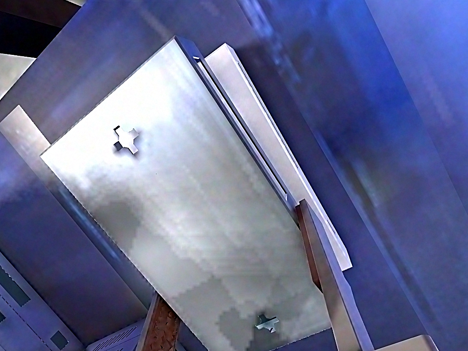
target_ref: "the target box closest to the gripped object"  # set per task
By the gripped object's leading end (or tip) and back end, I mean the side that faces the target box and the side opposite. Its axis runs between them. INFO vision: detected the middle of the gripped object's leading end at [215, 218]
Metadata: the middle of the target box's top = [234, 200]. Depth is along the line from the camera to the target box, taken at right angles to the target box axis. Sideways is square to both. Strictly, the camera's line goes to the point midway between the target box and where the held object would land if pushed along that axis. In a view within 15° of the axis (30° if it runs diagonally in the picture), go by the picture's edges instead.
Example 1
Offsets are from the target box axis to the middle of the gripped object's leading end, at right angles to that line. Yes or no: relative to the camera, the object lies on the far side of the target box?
Yes
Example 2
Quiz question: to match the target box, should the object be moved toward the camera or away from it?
Toward it
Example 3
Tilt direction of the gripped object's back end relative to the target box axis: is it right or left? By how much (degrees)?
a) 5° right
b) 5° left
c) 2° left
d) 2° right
d
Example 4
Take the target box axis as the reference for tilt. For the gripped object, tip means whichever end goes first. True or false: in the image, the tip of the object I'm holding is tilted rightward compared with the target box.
False
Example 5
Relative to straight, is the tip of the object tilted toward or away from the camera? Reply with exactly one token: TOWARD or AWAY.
TOWARD
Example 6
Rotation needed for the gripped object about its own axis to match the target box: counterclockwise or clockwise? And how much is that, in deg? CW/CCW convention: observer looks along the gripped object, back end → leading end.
2° clockwise
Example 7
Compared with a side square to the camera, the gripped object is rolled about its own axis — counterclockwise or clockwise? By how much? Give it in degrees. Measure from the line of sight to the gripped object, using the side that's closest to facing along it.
29° clockwise
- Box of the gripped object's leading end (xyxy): [72, 41, 350, 337]
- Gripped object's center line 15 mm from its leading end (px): [210, 229]
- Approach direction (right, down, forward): [0.15, -0.36, 0.92]
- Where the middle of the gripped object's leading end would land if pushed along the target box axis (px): [224, 203]
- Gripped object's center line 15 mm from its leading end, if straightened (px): [209, 228]
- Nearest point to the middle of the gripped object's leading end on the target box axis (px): [226, 214]
